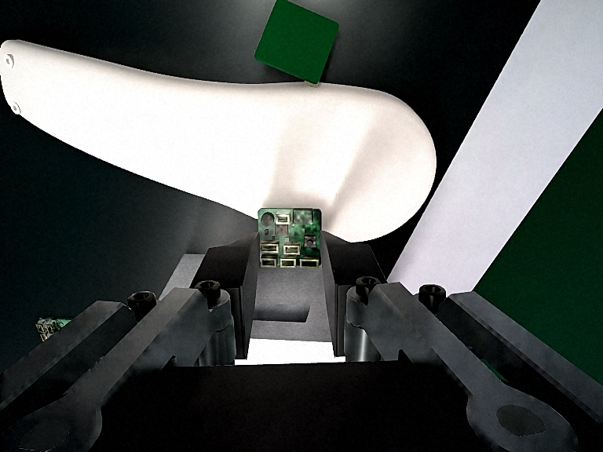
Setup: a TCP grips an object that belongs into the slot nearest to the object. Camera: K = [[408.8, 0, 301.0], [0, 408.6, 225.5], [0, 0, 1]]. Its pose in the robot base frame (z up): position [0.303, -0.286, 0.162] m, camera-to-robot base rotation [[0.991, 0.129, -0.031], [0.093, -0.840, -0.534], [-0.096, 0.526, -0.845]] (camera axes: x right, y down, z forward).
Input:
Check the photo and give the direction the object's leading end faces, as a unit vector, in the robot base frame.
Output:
[0.13, -0.97, 0.22]
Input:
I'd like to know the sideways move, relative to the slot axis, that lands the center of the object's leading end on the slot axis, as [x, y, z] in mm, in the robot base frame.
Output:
[-6.8, -0.8, 3.2]
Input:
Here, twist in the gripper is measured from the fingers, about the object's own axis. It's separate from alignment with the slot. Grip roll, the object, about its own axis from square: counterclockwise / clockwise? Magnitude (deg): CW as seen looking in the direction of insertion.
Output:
7° clockwise
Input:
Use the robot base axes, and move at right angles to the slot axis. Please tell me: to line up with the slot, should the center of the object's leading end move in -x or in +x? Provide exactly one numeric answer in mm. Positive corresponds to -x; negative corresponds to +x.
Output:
6.8
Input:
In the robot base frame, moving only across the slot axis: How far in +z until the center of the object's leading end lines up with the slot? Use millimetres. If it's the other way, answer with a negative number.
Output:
3.2
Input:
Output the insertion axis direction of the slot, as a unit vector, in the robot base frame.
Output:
[0.12, -0.99, 0.00]
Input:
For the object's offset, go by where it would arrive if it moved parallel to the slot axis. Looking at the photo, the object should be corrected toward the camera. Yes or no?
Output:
Yes
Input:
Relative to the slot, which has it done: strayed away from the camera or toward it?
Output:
away
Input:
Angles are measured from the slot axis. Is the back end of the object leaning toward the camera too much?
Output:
No
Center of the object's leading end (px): [290, 266]
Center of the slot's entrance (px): [274, 312]
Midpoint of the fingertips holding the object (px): [289, 238]
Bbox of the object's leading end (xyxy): [260, 263, 321, 270]
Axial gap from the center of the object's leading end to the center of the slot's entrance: 21.4 mm
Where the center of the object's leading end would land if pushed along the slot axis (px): [292, 307]
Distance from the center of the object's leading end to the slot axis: 7.5 mm
